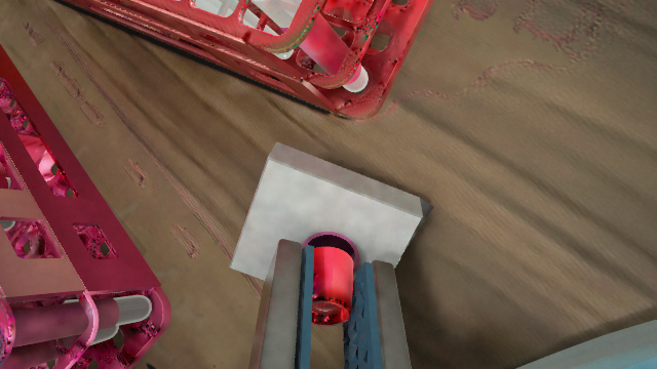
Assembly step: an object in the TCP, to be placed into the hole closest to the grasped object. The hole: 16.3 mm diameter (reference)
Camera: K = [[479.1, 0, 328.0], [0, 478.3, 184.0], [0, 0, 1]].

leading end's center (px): (327, 261)
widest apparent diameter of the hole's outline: 53 px
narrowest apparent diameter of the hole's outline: 44 px
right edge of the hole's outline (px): (355, 262)
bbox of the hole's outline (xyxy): [303, 234, 355, 279]
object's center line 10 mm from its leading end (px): (325, 292)
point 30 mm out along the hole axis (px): (318, 321)
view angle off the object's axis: 55°
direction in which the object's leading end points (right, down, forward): [0.05, -0.71, 0.70]
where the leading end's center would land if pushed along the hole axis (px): (331, 237)
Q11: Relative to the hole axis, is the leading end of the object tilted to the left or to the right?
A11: left
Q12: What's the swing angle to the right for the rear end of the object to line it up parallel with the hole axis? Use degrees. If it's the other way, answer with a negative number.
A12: -5
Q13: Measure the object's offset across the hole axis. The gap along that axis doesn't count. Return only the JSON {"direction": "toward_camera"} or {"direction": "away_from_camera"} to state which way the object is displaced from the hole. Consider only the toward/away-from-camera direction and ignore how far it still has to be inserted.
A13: {"direction": "toward_camera"}
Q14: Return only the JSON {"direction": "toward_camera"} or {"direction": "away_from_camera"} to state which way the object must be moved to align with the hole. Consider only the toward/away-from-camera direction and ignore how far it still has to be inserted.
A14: {"direction": "away_from_camera"}
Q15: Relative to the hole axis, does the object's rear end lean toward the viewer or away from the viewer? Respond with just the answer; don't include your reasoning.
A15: away
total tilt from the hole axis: 21°
